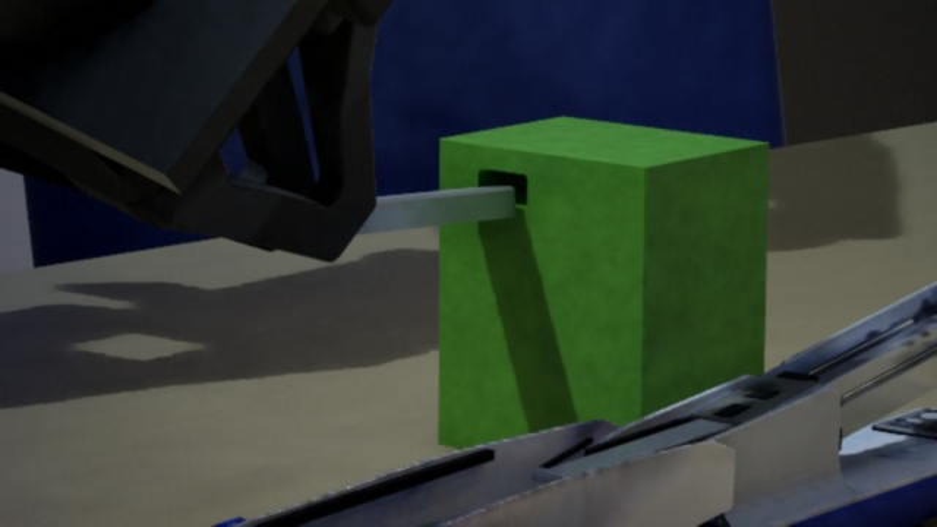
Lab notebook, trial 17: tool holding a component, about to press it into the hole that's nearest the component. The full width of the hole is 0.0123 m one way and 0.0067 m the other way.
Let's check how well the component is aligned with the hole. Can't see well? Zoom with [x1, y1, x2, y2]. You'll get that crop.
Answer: [350, 80, 580, 310]
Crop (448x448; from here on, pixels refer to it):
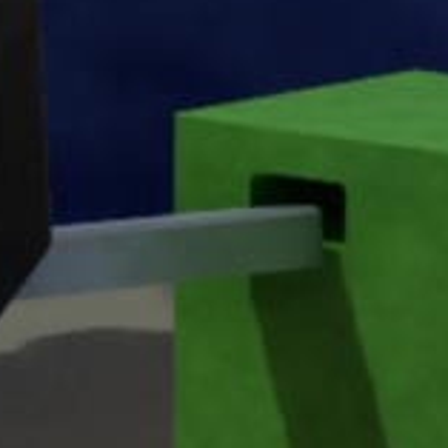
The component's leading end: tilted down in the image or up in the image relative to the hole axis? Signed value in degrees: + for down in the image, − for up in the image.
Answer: +3
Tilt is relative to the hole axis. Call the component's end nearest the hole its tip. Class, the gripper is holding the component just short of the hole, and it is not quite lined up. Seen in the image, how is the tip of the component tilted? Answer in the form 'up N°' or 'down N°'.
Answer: down 3°
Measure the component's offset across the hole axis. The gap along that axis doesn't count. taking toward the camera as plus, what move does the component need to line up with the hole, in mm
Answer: +2.3 mm
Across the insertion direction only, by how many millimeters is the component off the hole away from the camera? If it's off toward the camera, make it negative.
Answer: +2.3 mm
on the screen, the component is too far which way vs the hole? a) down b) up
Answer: a
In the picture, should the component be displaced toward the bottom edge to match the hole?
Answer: No
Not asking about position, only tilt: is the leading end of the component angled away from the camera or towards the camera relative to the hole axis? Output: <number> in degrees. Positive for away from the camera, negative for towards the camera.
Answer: +1
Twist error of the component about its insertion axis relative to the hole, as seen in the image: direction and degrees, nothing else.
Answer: counterclockwise 8°
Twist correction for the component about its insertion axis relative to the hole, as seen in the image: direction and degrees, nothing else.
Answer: clockwise 8°
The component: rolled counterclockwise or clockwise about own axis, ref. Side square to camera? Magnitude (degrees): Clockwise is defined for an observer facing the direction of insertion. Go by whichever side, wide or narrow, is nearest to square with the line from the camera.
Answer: clockwise, 3°
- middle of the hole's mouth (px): (297, 210)
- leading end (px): (277, 237)
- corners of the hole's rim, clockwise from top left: (250, 170), (346, 184), (345, 251), (249, 237)
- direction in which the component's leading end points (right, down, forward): [0.64, -0.08, 0.76]
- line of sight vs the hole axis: 40°
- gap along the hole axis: 1.2 mm
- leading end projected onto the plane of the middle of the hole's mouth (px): (284, 235)
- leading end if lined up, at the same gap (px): (290, 212)
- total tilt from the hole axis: 4°
